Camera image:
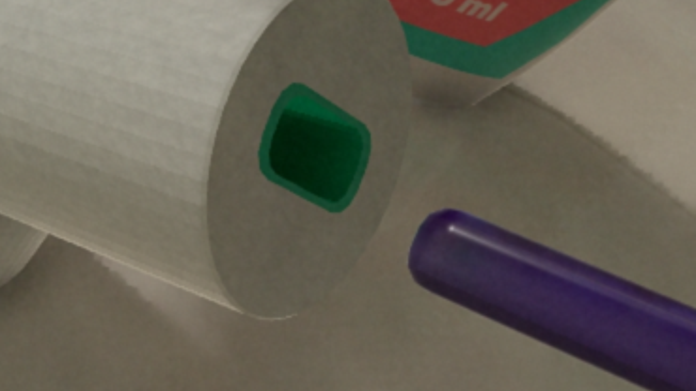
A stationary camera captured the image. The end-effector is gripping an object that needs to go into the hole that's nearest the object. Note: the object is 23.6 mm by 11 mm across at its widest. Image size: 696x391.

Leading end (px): (424, 242)
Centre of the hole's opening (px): (317, 150)
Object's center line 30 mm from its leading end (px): (656, 343)
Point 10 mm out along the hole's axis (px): (377, 168)
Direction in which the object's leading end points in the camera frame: [-0.82, -0.35, 0.45]
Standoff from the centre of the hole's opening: 23 mm
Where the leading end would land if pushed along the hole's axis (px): (280, 194)
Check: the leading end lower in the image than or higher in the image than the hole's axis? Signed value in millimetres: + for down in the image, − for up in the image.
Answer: 8
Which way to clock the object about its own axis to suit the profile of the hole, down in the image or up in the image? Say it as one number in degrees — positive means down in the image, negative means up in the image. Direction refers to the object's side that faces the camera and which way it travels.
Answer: -3
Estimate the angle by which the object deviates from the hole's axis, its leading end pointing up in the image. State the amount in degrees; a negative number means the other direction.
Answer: 6
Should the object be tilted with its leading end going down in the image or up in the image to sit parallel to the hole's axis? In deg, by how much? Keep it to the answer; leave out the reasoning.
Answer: Down, 6°
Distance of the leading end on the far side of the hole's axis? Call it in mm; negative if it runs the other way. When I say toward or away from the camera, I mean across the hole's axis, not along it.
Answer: -6
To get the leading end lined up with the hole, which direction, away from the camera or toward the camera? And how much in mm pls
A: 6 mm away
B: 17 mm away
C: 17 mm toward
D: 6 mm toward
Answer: A
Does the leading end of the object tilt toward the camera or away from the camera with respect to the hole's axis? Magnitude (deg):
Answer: Toward, 15°
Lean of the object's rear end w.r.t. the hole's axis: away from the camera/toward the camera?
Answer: Away
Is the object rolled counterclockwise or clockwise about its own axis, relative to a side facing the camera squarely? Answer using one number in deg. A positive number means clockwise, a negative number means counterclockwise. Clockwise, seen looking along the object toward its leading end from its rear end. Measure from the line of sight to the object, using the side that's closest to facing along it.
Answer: 0
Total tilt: 16°
